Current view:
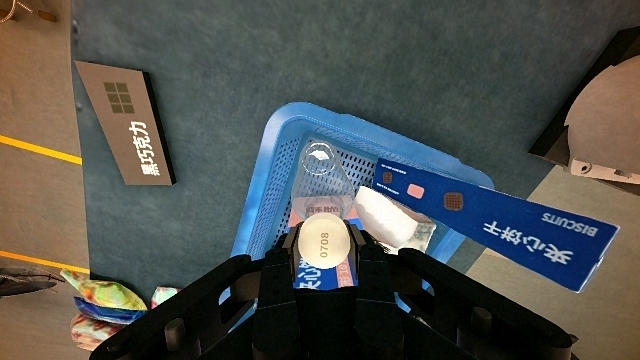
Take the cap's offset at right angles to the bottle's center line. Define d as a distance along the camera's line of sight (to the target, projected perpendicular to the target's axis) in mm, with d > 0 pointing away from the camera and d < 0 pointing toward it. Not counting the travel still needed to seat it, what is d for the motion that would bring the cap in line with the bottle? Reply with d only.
-9.6

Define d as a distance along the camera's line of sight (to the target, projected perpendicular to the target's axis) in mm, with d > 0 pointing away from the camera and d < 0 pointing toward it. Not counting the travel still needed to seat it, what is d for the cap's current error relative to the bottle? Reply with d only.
9.6

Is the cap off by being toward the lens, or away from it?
Away from the lens, 9.6 mm.

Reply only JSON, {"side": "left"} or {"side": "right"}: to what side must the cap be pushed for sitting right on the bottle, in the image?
{"side": "right"}

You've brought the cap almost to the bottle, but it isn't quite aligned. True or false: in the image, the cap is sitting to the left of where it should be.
True

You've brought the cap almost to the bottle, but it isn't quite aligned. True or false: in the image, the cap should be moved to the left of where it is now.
False

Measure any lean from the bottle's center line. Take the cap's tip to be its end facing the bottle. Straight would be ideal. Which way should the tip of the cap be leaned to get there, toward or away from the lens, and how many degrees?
Toward the lens, 13°

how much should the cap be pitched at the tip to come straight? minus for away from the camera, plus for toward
+13°

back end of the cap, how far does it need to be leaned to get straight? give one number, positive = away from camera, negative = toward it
+13°
